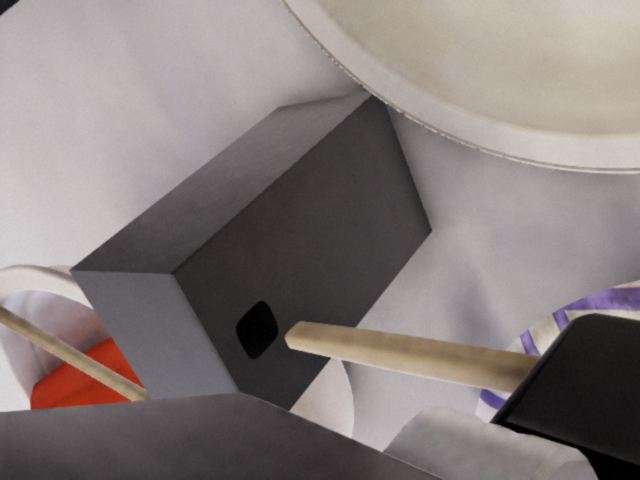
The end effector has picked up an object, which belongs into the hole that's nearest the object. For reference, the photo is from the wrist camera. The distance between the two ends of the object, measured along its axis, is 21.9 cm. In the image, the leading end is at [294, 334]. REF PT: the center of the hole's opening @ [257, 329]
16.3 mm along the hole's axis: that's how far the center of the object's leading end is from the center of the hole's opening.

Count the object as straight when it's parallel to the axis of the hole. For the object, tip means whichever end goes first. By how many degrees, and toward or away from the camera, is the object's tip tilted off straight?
5.7 degrees, away from the camera.
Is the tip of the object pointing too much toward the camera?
No
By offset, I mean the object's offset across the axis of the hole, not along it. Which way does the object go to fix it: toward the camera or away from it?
Away from the camera, 6.5 mm.
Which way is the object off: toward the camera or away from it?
Toward the camera, 6.5 mm.
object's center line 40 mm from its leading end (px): [476, 365]
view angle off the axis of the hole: 44.5°
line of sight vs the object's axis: 41.7°
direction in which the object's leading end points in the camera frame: [-0.68, -0.02, 0.73]
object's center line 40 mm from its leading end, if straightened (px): [492, 355]
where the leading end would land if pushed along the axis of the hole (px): [234, 328]
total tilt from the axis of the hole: 6.3°
